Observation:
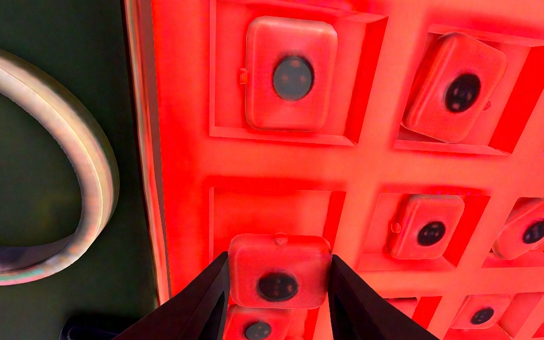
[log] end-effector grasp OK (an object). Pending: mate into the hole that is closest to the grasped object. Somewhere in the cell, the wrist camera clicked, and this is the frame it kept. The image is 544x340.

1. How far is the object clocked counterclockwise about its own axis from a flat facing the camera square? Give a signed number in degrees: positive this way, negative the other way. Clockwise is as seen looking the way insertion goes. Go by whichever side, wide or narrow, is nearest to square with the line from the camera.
-1.2
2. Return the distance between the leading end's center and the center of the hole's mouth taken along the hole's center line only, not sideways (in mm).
15.4 mm
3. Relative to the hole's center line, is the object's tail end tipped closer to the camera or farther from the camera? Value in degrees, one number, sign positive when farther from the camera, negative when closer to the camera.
-1.5
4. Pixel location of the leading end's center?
(279, 265)
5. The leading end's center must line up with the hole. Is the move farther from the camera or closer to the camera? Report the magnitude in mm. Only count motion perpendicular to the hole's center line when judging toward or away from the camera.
Closer, 5.1 mm
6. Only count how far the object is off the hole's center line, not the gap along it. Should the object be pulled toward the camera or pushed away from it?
pulled
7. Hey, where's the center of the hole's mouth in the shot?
(275, 233)
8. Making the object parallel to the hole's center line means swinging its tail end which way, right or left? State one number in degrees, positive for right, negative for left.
8.6
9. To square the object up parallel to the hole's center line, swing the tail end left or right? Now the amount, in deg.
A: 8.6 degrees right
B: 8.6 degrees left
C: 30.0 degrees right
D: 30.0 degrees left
A
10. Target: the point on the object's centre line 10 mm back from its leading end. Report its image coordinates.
(279, 284)
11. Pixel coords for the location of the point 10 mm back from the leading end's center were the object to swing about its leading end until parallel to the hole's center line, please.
(282, 283)
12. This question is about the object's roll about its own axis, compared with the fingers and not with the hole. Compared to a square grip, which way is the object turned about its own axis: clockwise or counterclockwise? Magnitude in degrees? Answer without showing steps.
Clockwise, 0.1 degrees
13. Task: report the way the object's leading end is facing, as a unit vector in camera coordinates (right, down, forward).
[0.02, -0.41, 0.91]
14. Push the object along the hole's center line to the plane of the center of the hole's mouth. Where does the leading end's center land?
(274, 242)
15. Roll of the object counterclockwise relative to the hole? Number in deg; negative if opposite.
4.6
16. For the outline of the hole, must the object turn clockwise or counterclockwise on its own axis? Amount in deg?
Clockwise, 4.6 degrees
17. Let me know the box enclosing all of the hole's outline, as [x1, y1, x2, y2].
[208, 186, 347, 273]
